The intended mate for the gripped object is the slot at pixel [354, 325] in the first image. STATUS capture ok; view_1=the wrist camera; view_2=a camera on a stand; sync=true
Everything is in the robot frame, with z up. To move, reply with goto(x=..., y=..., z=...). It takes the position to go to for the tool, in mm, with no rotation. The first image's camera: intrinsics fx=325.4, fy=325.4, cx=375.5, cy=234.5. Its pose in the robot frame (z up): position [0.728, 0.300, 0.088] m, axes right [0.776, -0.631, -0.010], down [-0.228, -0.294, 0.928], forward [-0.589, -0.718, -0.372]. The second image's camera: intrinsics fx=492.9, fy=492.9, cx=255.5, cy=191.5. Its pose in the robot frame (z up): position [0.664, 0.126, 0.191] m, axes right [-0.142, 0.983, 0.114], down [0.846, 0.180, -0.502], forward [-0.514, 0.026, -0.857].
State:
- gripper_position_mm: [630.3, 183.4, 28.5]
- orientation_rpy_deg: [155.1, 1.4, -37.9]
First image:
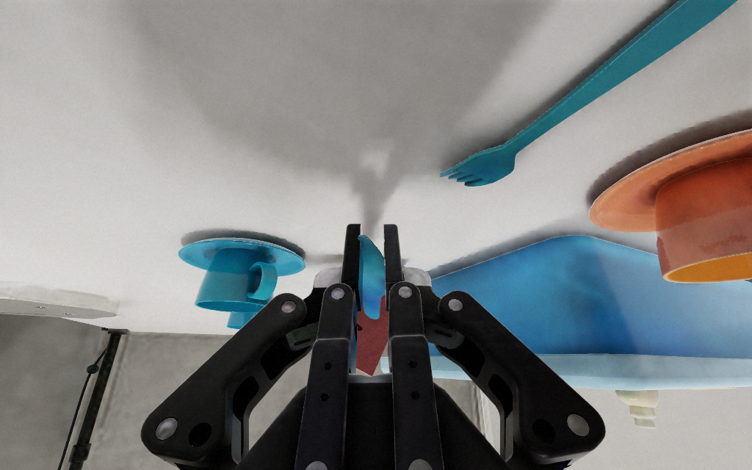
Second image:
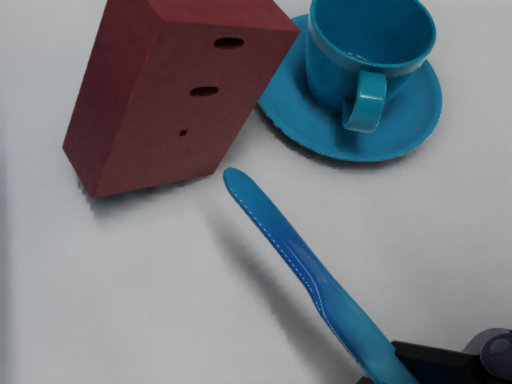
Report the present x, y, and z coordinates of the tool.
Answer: [630.3, 183.4, 28.5]
